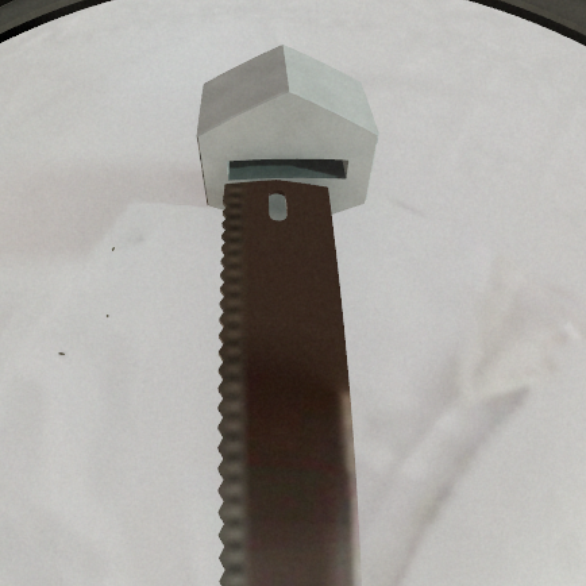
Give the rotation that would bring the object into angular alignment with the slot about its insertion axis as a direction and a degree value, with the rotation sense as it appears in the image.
anticlockwise 4 deg

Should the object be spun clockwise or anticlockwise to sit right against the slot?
anticlockwise

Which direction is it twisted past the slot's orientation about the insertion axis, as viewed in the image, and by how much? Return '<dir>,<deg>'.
clockwise,4

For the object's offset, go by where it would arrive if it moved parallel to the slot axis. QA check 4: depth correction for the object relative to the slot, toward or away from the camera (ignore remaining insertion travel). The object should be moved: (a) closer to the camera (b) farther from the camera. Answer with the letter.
b

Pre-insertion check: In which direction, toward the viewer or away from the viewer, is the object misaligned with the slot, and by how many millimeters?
Toward the viewer, 2 mm

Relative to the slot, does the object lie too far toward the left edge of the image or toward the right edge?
It lies too far toward the left edge.

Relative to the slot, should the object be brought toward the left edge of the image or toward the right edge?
It should be brought toward the right edge.

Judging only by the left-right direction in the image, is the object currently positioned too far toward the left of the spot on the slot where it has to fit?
Yes

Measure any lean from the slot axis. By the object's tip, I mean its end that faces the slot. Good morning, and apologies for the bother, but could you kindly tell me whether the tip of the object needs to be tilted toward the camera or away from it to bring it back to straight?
Away
